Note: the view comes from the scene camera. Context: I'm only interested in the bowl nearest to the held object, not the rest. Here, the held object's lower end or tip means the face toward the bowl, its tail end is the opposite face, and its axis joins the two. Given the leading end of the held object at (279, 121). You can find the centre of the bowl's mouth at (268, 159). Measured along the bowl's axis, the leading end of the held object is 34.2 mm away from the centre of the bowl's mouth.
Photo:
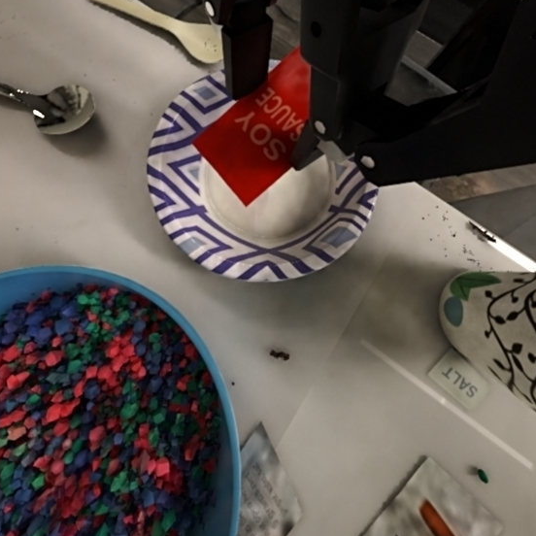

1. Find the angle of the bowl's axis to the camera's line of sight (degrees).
18

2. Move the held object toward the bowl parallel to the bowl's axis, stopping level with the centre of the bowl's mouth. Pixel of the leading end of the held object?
(278, 145)

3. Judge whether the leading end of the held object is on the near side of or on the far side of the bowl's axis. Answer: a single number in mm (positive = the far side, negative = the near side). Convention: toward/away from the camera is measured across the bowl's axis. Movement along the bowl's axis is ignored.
9.3

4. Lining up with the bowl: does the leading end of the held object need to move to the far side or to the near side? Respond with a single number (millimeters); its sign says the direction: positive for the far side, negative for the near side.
-9.3

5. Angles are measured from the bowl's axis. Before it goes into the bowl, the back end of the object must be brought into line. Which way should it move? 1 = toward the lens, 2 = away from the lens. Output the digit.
2

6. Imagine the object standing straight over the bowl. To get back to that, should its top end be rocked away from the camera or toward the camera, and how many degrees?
Away from the camera, 8 degrees.

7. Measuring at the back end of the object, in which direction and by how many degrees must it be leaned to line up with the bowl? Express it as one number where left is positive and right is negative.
-13°

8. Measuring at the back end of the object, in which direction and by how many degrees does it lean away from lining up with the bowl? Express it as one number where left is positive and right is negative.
+13°

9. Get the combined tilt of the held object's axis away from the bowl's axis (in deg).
15
